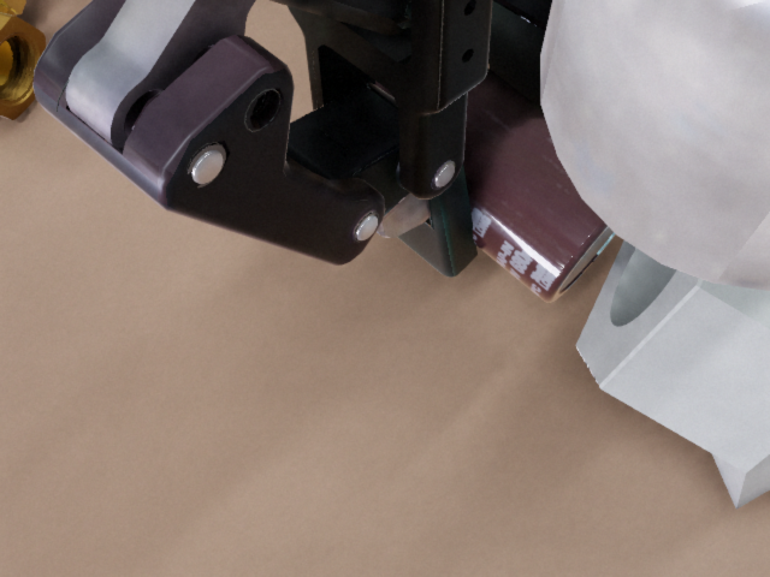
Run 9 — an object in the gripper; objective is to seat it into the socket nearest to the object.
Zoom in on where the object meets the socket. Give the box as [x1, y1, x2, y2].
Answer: [370, 90, 770, 490]
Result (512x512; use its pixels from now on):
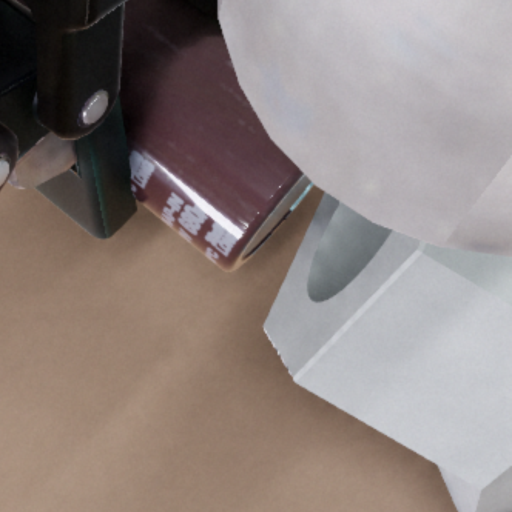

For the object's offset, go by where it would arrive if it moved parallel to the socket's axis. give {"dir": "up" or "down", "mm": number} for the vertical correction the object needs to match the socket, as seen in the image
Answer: {"dir": "up", "mm": 4.7}

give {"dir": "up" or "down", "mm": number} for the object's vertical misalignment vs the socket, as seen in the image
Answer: {"dir": "down", "mm": 4.7}

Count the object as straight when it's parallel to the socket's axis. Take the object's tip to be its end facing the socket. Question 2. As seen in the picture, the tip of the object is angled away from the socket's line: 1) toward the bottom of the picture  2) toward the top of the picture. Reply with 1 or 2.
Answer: 1

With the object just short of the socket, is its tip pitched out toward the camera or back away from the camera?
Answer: Out toward the camera

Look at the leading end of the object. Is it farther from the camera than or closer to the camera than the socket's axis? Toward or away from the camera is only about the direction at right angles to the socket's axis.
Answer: Farther

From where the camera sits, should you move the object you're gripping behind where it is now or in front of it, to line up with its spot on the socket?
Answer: In front
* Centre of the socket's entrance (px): [367, 211]
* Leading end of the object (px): [290, 202]
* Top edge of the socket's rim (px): [424, 120]
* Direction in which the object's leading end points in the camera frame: [0.74, 0.63, -0.21]
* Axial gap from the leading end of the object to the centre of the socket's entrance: 7.7 mm
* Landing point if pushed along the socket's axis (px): [332, 227]
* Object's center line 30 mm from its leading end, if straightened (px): [123, 104]
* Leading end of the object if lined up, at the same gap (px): [323, 184]
